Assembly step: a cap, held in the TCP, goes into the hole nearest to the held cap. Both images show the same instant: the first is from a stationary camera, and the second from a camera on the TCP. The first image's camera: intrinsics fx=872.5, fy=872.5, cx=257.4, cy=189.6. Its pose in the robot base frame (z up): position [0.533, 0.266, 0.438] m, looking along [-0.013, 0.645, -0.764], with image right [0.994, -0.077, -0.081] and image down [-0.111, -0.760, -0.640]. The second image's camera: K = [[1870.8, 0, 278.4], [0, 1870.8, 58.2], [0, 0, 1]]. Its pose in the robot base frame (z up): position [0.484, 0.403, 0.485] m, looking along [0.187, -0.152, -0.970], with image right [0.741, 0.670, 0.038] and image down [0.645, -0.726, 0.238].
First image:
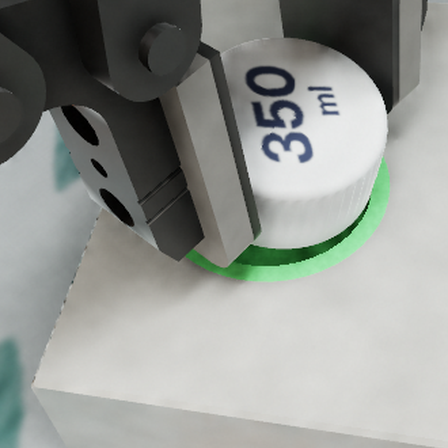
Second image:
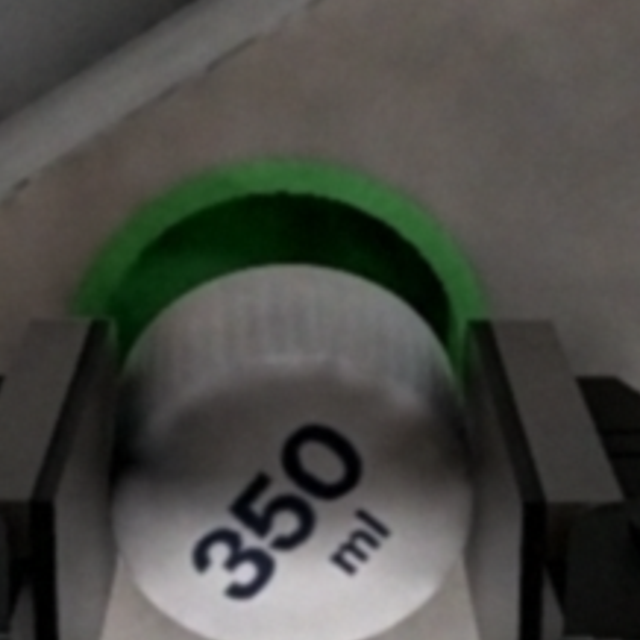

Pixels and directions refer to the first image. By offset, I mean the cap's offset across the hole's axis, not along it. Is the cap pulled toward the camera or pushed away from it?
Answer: pulled
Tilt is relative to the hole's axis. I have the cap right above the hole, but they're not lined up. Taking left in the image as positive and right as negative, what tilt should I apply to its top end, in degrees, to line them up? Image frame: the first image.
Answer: 7°
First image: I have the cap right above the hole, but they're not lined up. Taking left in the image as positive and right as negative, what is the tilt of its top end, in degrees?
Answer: -7°
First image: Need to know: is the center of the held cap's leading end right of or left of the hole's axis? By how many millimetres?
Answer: Right, 1.6 mm
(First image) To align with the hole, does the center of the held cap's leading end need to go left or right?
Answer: Left
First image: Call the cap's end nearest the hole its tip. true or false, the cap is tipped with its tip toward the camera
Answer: false
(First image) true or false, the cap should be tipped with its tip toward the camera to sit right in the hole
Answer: true
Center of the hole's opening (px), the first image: (270, 183)
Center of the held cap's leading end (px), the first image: (279, 167)
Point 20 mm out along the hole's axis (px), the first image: (261, 93)
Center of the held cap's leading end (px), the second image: (285, 410)
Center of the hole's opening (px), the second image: (279, 367)
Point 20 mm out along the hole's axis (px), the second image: (288, 468)
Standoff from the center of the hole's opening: 5.0 mm
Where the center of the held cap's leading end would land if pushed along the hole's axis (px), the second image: (283, 387)
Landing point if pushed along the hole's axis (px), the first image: (281, 187)
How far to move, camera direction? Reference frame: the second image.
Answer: 2.0 mm toward the camera.
